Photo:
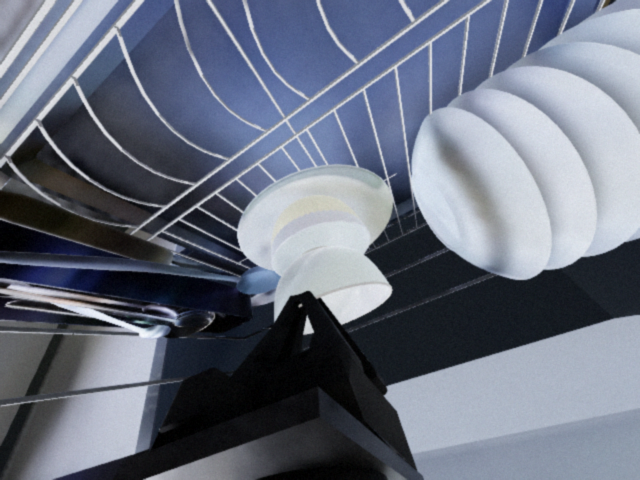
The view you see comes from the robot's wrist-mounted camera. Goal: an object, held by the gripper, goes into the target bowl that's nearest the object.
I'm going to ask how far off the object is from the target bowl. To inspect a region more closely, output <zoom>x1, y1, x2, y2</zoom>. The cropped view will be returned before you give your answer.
<zoom>180, 170, 390, 380</zoom>
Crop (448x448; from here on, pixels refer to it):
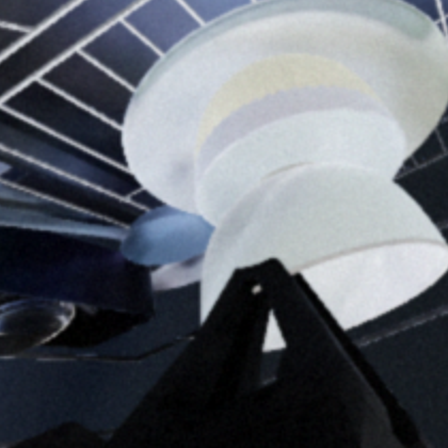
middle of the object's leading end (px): (293, 190)
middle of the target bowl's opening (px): (304, 181)
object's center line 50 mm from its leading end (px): (323, 279)
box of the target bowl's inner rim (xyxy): [200, 111, 400, 231]
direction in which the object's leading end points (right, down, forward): [-0.29, -0.77, 0.57]
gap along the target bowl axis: 2.2 mm
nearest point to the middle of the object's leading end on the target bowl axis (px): (305, 185)
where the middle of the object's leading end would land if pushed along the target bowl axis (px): (292, 186)

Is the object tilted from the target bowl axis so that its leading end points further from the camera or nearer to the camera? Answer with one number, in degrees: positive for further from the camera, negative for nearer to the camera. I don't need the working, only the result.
0

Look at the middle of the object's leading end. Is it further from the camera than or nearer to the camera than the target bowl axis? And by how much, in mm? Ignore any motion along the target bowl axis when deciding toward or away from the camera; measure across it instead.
Hard to tell from this view: probably between 1.0 mm nearer and 9.0 mm further. A closer look or another angle would help.

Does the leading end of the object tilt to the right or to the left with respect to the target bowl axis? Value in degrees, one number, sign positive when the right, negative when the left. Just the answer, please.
-2

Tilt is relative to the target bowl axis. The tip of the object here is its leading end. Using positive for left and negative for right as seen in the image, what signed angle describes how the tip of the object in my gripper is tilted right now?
2°
